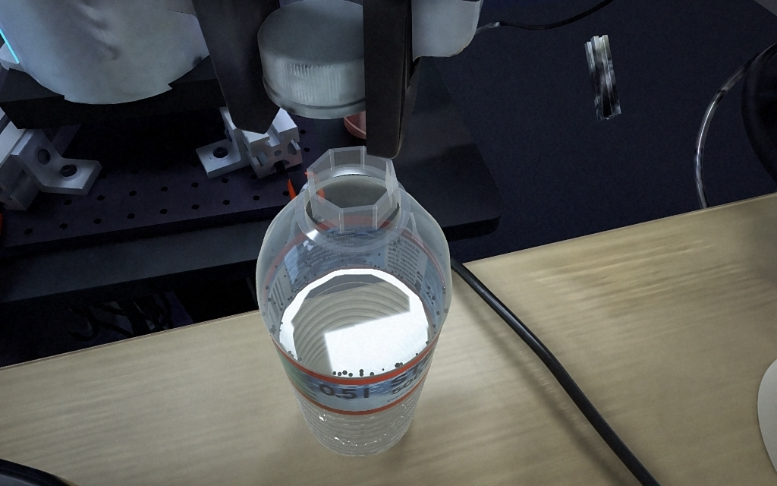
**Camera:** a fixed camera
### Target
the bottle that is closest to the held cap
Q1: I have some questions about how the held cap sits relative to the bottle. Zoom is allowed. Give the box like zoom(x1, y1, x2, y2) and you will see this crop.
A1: zoom(190, 0, 490, 300)
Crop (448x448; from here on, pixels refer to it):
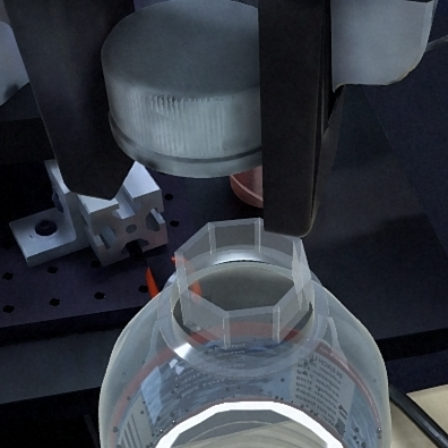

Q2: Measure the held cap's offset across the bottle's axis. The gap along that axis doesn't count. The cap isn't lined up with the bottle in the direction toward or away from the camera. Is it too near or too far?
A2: Too far

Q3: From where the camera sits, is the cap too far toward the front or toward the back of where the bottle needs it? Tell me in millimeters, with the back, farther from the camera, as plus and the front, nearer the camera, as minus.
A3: +13.2 mm

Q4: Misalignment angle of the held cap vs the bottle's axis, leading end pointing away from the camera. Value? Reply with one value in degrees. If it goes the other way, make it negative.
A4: -1

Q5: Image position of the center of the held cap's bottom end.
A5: (205, 119)

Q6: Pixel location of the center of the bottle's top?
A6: (242, 264)

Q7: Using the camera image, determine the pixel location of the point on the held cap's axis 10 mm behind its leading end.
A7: (200, 57)

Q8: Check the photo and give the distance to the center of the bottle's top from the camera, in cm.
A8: 11.4 cm

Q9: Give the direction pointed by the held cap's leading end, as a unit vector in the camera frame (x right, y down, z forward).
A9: [-0.03, 0.59, 0.80]

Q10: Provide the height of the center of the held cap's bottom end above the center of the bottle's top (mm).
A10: 18.7

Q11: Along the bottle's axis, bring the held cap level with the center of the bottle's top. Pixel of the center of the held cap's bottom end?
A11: (212, 211)
